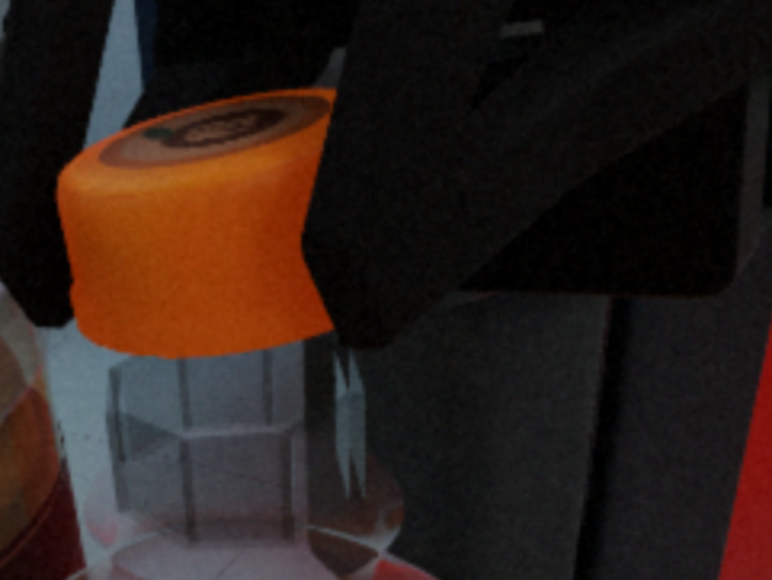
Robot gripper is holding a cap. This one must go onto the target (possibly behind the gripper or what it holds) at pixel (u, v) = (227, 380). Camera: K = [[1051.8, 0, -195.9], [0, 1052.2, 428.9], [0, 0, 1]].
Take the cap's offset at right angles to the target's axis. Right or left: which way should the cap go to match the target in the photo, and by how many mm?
Left, 1 mm
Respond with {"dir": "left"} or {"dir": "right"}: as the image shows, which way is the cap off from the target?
{"dir": "right"}
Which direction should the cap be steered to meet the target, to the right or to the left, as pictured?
It should be steered to the left.
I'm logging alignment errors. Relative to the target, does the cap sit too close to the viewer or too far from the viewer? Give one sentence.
It sits too far from the viewer.
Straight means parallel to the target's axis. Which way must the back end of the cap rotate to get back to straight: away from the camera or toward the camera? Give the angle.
Toward the camera, 3°
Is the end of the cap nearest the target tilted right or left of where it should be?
right
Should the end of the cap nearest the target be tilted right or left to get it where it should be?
left
